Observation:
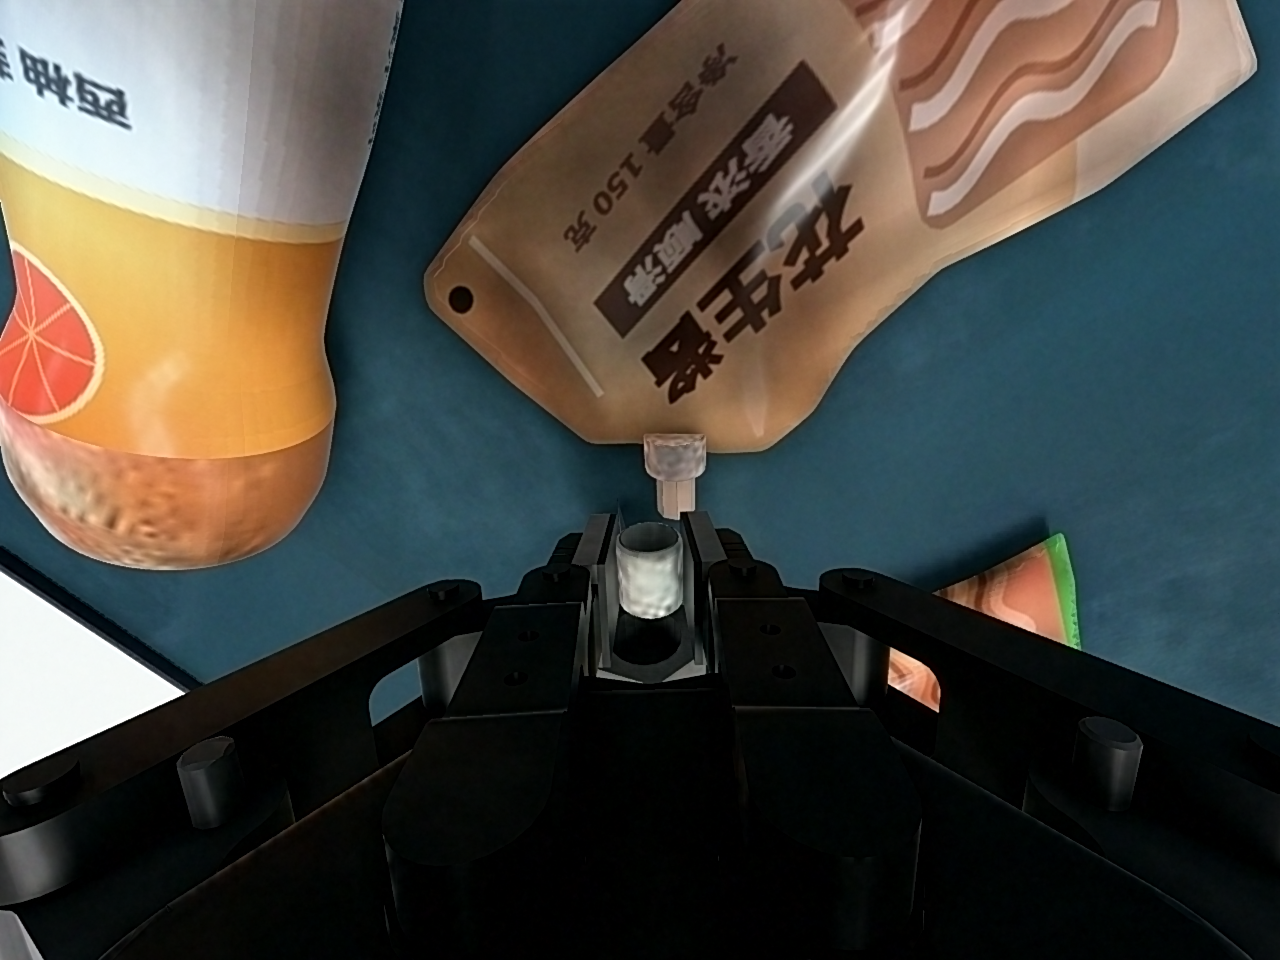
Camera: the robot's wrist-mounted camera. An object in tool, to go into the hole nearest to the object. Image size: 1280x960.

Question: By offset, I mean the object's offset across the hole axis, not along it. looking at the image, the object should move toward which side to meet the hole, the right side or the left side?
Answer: the left side
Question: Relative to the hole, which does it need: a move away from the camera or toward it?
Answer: toward
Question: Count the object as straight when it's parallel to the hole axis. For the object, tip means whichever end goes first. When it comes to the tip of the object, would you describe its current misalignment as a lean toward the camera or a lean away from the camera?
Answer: Toward
